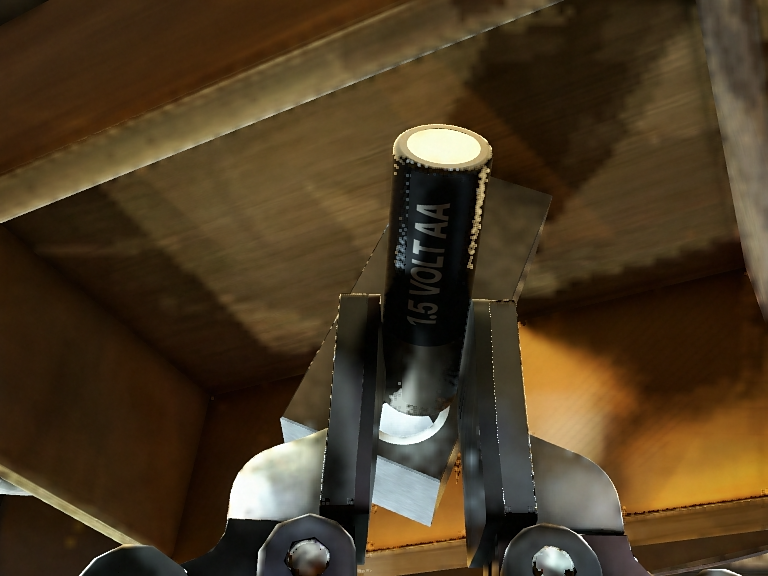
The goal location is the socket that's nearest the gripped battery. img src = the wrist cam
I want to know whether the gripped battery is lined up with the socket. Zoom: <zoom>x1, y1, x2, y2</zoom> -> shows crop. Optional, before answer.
<zoom>260, 150, 630, 520</zoom>
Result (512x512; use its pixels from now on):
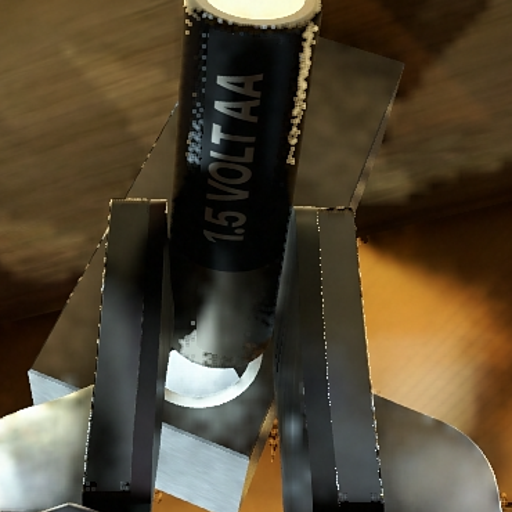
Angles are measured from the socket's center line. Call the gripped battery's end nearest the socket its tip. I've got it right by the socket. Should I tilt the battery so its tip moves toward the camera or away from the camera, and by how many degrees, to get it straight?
Tip away from the camera, 15°
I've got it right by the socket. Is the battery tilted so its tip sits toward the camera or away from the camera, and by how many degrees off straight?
Tip toward the camera, 15°
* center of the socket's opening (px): (196, 346)
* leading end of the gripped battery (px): (217, 337)
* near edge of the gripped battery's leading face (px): (212, 376)
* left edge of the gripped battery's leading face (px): (165, 331)
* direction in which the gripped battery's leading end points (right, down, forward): [-0.05, 0.78, 0.63]
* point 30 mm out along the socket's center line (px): (208, 218)
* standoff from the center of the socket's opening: 3.8 mm
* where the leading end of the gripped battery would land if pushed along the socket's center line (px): (215, 350)
